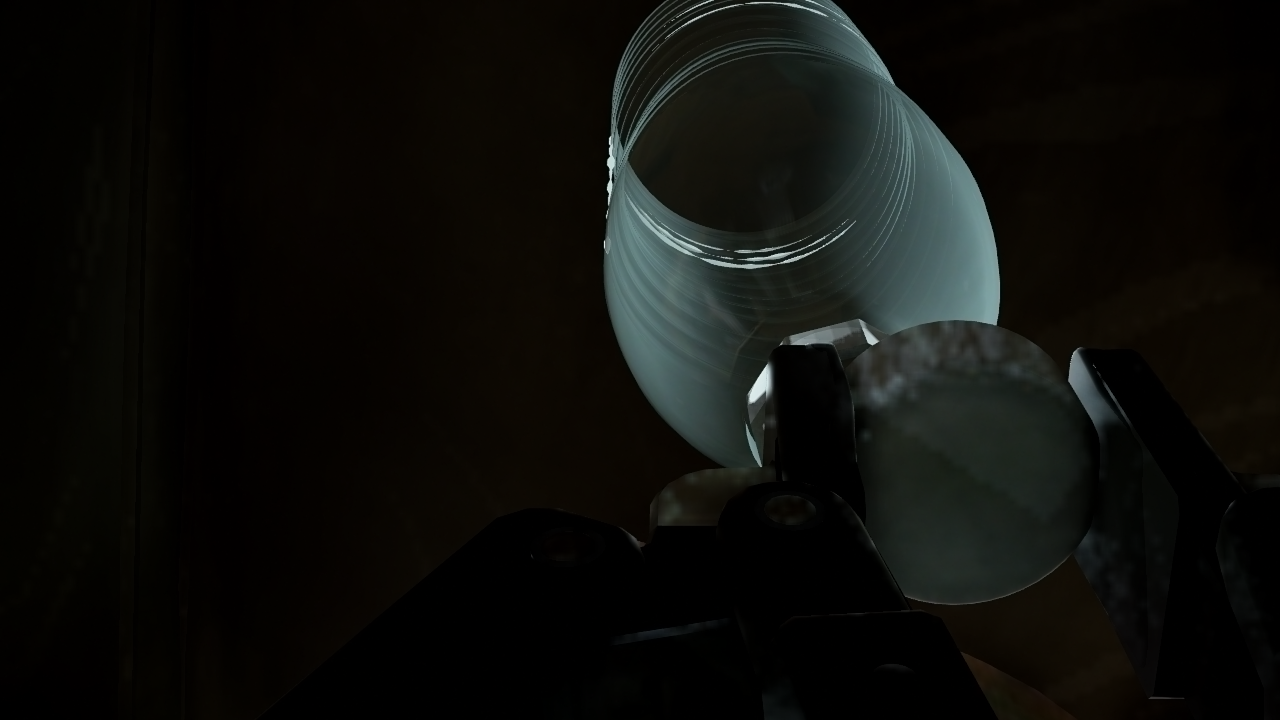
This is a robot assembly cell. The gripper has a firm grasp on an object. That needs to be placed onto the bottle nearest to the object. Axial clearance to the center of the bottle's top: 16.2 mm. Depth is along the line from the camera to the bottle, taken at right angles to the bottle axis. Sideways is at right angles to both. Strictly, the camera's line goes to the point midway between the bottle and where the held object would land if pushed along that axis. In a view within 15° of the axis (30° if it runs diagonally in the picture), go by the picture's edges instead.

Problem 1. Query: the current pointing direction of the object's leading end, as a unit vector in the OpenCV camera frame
[0.02, -0.40, 0.91]

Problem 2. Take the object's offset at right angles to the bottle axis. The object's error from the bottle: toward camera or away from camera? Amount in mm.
Toward camera, 3.5 mm.

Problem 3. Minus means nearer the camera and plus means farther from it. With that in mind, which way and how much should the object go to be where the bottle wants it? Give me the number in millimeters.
+3.5 mm

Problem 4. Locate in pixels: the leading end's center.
(946, 440)

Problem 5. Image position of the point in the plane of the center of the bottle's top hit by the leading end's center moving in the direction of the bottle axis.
(921, 383)

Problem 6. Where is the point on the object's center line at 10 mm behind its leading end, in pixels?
(962, 483)

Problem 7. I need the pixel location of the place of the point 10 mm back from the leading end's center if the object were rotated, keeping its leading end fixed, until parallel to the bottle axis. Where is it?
(963, 481)

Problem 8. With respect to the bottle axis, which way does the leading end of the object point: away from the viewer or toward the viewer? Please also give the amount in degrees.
Toward, 1 degree

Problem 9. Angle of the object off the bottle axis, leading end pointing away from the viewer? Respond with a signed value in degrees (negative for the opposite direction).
-1

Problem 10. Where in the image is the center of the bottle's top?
(849, 435)

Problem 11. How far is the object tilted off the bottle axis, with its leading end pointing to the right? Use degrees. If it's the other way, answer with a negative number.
1

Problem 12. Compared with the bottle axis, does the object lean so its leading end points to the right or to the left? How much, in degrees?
Right, 1 degree
